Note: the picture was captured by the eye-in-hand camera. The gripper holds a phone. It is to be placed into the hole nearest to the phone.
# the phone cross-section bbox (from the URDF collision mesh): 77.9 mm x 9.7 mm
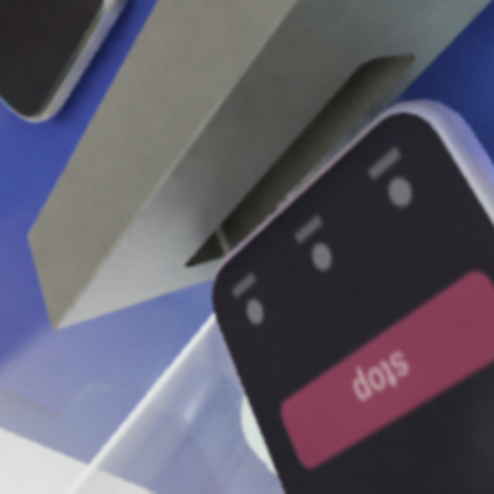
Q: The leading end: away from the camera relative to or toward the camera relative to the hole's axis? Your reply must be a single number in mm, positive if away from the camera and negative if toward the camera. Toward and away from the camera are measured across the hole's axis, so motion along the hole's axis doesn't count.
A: +3
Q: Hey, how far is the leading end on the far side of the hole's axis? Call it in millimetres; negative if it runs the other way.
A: +3
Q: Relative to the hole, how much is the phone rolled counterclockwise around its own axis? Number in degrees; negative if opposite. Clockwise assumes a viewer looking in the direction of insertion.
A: -8
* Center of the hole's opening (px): (285,175)
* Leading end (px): (306,188)
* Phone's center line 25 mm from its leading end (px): (362,299)
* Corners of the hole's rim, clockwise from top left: (366,57), (421,53), (230,254), (179,270)
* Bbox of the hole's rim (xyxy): [179, 53, 421, 270]
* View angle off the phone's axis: 73°
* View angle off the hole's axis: 72°
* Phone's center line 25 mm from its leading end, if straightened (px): (360,300)
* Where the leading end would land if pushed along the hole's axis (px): (299,173)
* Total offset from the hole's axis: 4 mm
